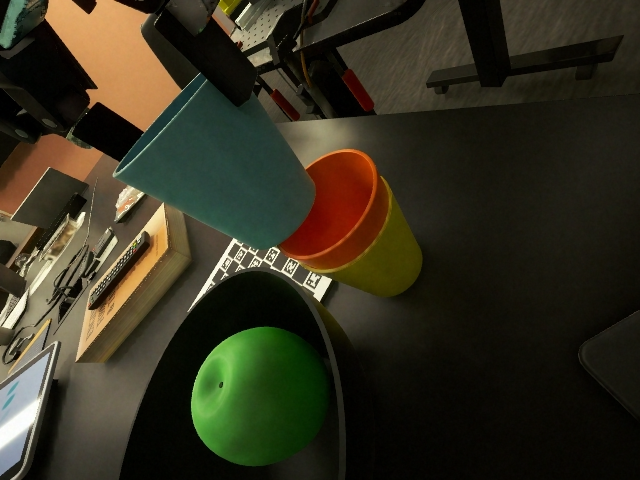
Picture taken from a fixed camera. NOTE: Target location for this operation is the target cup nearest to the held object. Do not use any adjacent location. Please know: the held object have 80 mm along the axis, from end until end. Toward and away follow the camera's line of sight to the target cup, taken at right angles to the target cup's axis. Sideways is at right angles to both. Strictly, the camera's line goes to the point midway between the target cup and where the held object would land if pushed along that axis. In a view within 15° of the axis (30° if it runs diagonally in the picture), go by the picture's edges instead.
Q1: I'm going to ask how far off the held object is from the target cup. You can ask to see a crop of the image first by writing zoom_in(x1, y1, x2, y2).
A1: zoom_in(80, 0, 400, 320)
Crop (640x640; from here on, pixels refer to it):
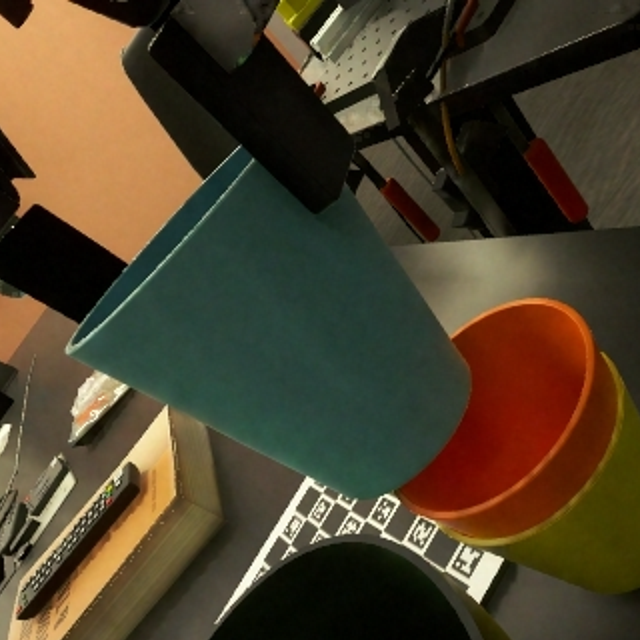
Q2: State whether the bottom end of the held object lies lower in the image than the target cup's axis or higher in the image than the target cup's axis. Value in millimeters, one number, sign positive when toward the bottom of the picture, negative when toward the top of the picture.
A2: 20.8
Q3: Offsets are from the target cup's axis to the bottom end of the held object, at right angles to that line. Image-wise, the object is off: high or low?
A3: Low
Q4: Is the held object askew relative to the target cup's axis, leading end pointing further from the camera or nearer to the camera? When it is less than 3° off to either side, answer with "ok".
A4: Nearer
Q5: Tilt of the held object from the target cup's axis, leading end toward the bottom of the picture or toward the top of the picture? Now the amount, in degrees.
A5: 4° down
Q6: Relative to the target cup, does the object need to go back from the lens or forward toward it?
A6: Forward toward the lens, 16.8 mm.
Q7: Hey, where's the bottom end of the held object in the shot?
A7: (402, 425)
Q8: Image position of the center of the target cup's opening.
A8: (478, 401)
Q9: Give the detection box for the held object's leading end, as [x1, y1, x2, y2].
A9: [338, 356, 474, 501]
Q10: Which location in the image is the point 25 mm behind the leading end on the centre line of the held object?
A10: (346, 375)
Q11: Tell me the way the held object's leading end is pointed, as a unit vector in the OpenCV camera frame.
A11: [0.58, 0.53, 0.62]
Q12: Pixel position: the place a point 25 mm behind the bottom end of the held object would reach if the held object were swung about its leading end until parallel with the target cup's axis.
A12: (344, 382)
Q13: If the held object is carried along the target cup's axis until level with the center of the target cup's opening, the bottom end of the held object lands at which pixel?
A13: (412, 433)
